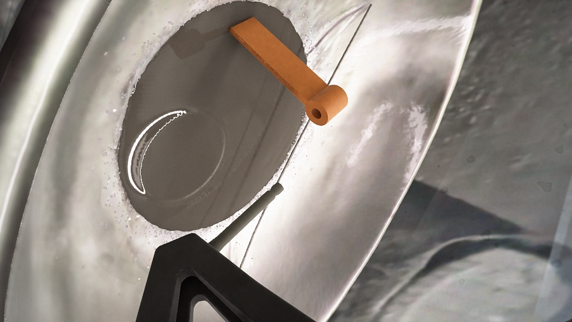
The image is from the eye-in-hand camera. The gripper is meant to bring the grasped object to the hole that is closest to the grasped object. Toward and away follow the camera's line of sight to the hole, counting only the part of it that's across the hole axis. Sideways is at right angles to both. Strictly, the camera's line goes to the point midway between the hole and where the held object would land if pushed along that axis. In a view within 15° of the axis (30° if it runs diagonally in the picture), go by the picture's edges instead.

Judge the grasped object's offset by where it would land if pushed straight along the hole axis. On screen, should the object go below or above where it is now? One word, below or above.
above
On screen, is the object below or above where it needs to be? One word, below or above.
below
